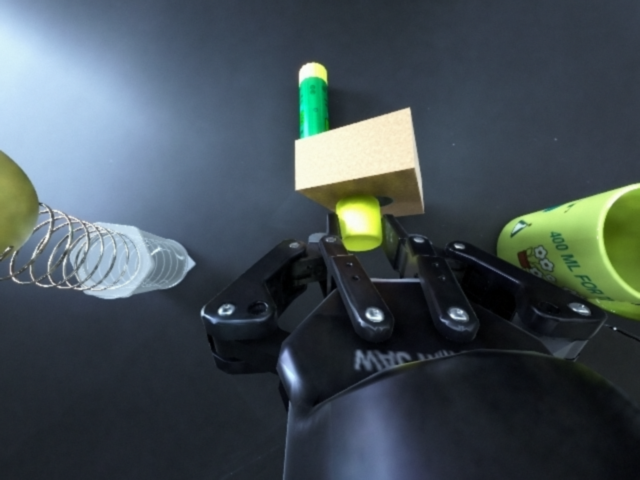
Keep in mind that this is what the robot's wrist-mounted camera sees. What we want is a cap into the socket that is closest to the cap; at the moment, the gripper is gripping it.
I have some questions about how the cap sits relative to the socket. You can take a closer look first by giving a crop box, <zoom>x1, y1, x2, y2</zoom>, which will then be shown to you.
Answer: <zoom>290, 150, 410, 270</zoom>
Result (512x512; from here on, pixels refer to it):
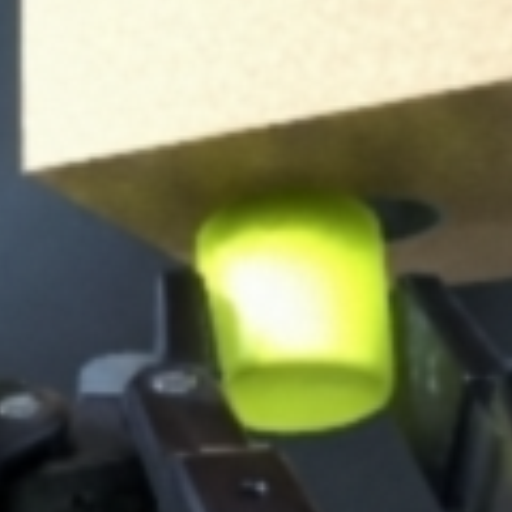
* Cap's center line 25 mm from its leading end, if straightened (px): (294, 385)
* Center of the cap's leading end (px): (287, 239)
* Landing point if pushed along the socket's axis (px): (286, 206)
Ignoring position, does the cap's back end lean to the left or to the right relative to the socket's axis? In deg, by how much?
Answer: Right, 1.3 degrees
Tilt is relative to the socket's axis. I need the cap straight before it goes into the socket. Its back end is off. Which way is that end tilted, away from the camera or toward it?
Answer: Toward the camera.
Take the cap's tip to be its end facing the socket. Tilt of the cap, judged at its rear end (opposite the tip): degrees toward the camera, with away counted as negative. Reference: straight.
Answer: 16.6°
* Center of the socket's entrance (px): (349, 225)
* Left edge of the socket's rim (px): (261, 232)
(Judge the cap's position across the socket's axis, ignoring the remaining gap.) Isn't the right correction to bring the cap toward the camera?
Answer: No
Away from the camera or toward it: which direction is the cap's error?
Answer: Toward the camera.
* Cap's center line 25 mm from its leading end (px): (296, 373)
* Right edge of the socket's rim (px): (440, 218)
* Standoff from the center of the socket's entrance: 5.8 mm
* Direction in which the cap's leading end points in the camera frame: [0.01, -0.91, 0.41]
